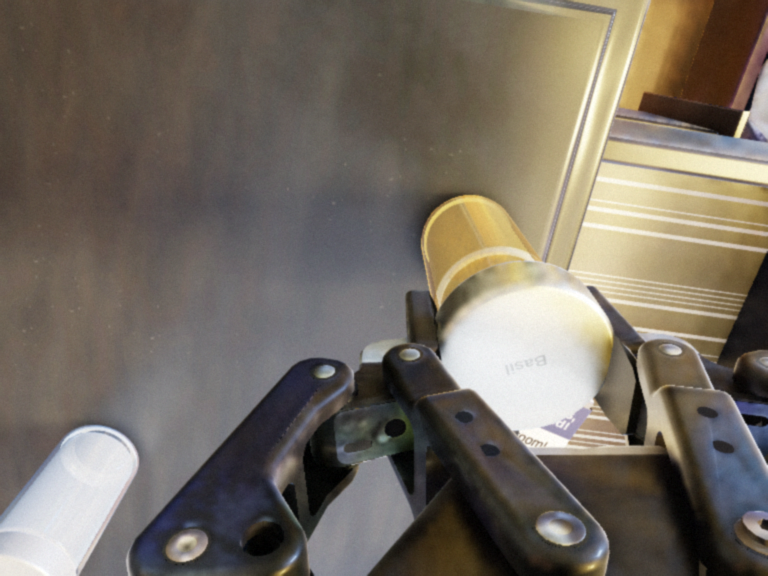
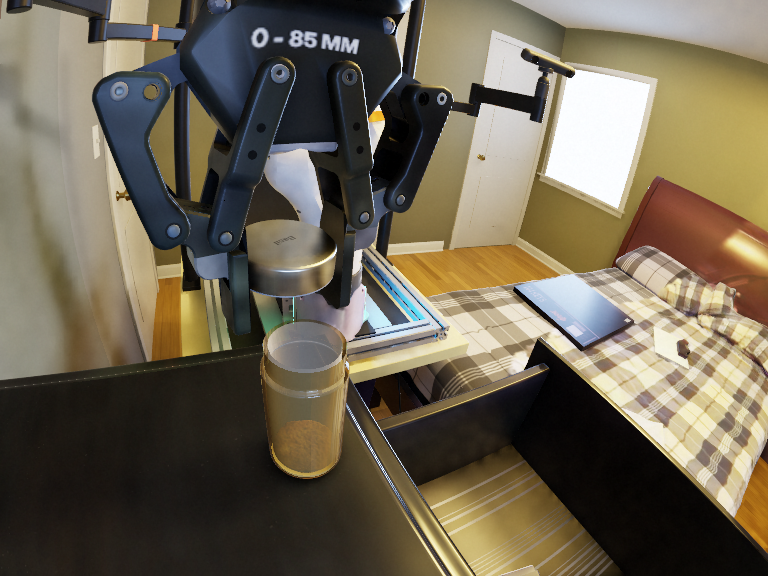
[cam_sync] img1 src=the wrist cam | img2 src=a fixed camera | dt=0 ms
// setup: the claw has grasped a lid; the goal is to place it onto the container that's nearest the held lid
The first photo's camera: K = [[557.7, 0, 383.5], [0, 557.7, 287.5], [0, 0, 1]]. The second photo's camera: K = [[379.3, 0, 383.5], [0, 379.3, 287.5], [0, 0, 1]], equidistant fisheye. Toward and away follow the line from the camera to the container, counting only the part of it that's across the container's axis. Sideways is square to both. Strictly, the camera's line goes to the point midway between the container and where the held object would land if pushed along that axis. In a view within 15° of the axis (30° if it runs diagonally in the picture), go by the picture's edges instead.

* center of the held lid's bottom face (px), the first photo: [514, 334]
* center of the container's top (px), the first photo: [496, 307]
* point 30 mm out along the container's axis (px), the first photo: [515, 350]
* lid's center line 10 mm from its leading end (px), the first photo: [522, 356]
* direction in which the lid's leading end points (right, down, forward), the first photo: [-0.01, -0.48, 0.88]
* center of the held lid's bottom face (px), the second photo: [283, 267]
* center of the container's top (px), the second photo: [304, 362]
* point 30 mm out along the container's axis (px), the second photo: [305, 310]
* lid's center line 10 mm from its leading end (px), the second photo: [284, 247]
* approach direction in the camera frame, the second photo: [-0.13, 0.86, 0.49]
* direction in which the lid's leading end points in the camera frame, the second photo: [-0.18, 0.82, 0.54]
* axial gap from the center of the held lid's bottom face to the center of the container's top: 44.9 mm
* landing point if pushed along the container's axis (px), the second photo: [284, 348]
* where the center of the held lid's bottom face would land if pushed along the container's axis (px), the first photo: [485, 271]
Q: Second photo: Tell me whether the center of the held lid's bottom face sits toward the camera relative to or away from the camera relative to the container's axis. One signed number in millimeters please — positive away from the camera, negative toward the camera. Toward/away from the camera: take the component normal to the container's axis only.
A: 10.4
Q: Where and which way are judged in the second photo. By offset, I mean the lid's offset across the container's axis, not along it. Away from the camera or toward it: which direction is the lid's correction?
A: Toward the camera.
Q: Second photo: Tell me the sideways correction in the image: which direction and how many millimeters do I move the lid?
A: Right, 10.0 mm
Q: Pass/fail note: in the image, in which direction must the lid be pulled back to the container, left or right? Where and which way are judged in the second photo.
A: Right
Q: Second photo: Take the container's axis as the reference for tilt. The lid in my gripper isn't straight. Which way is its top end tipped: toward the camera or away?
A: Toward the camera.
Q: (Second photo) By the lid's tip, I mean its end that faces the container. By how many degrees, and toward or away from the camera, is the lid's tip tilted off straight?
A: 4 degrees, away from the camera.
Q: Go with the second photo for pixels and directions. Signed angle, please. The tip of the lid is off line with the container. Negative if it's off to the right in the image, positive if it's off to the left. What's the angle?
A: 2°
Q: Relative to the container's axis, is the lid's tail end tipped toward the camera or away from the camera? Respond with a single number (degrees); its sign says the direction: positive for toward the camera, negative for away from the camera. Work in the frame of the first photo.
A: -4
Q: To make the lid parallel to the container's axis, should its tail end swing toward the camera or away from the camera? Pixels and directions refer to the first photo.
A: toward
